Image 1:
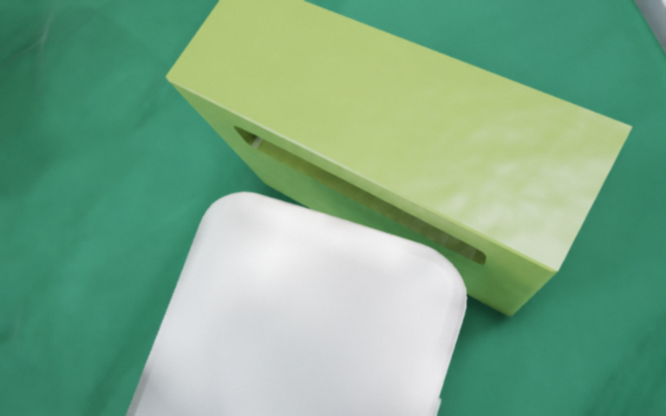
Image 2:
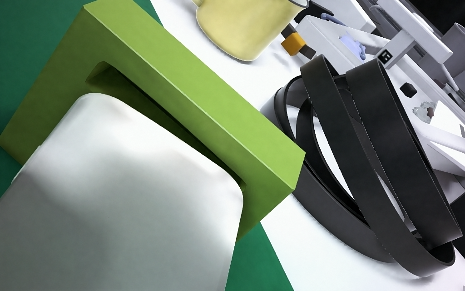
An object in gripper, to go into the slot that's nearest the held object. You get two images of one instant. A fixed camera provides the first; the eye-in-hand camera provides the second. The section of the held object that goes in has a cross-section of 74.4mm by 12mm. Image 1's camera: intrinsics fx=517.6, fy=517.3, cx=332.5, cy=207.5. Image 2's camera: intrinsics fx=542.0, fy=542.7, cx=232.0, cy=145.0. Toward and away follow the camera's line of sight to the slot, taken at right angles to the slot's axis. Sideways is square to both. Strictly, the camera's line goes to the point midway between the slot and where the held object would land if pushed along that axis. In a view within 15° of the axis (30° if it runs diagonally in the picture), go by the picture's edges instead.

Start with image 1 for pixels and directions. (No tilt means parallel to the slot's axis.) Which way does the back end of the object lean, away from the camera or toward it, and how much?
Away from the camera, 2 degrees.

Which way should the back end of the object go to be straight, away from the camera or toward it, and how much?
Toward the camera, 2 degrees.

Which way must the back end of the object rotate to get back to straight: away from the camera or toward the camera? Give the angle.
Toward the camera, 2°

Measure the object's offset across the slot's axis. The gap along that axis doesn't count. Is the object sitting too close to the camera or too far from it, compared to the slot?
Too close

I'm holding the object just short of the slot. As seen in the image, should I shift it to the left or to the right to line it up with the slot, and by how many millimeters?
To the left, 1.2 mm

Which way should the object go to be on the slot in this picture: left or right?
left

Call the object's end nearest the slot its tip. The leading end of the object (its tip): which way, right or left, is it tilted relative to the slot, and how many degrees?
Left, 12°

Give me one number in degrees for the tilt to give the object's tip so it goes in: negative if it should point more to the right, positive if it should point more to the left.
-12°
